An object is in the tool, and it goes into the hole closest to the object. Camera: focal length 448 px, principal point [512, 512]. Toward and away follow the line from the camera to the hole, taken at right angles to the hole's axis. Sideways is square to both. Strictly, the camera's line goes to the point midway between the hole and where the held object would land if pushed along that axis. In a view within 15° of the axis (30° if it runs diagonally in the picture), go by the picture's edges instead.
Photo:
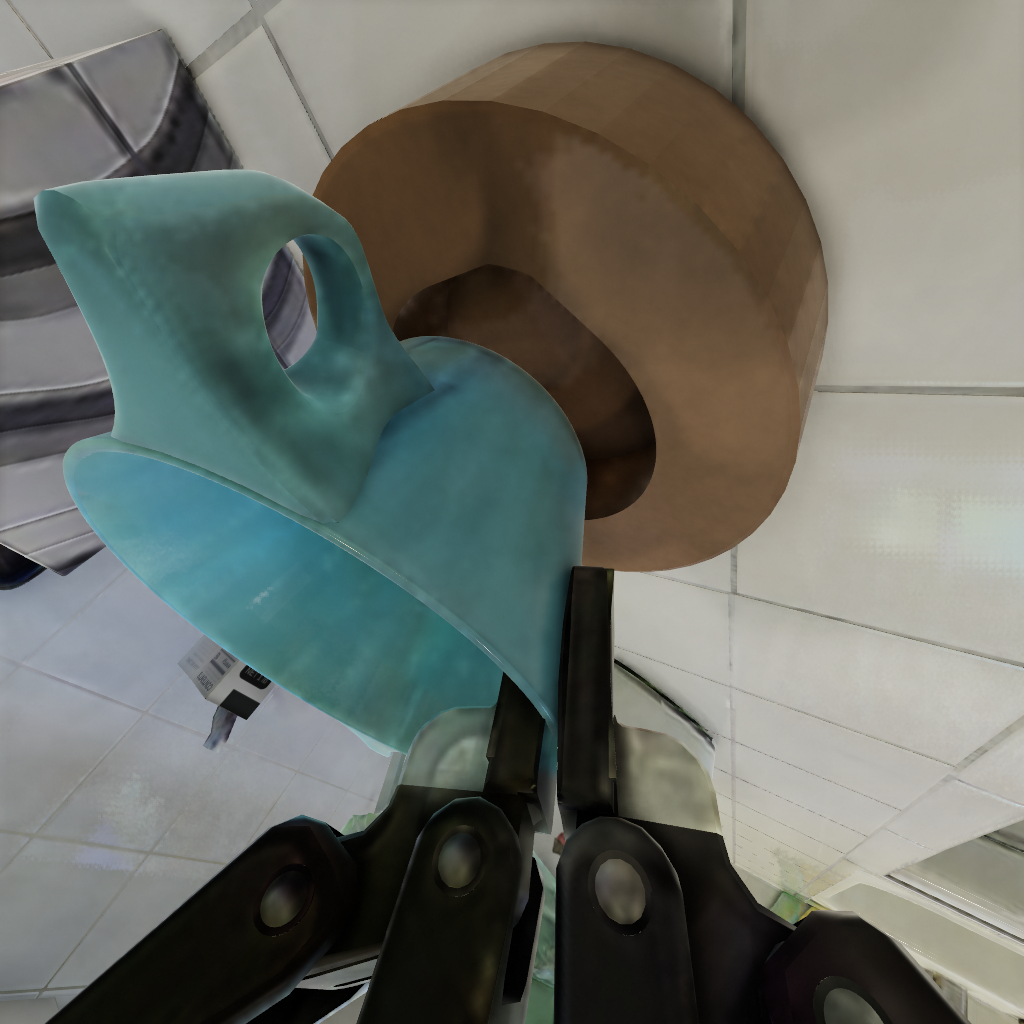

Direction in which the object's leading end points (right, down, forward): [0.39, -0.67, 0.63]
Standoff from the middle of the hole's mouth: 12.1 mm
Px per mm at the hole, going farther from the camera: 2.2

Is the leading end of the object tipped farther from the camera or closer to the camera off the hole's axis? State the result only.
Farther

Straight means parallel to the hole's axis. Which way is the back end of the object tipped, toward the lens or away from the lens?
Toward the lens
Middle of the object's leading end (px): [471, 452]

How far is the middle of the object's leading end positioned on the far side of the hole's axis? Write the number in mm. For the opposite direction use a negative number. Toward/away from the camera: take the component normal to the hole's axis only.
5.0

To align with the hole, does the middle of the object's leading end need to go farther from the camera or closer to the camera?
Closer
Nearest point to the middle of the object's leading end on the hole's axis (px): [490, 454]
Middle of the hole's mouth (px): [511, 425]
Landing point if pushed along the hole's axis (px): [493, 424]
